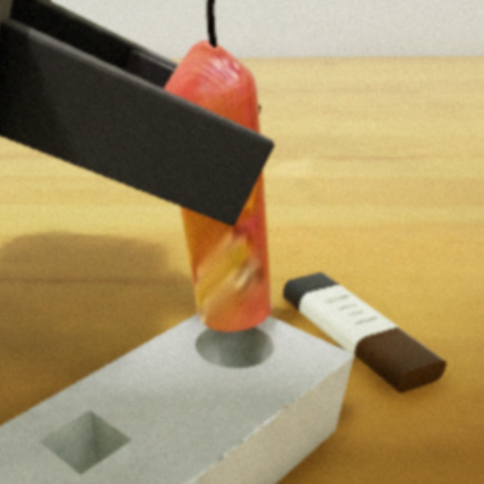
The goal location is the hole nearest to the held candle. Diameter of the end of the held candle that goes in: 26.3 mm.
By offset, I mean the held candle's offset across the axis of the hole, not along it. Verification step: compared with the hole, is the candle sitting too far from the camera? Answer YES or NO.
YES
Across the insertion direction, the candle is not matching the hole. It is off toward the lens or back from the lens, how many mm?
Back from the lens, 11.9 mm.
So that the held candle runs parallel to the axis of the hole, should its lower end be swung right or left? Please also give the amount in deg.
9° left
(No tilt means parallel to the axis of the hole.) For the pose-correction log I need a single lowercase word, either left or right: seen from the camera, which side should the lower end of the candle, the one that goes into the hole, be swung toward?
left
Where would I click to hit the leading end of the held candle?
(235, 311)
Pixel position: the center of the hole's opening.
(234, 344)
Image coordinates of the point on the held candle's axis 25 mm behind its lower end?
(227, 244)
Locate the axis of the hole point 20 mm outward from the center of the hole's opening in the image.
(238, 292)
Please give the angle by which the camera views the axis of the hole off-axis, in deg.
56
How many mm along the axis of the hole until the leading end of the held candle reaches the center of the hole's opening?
6.1 mm
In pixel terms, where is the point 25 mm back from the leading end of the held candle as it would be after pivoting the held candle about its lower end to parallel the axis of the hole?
(240, 243)
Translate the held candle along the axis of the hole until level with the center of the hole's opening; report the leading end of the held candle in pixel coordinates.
(234, 326)
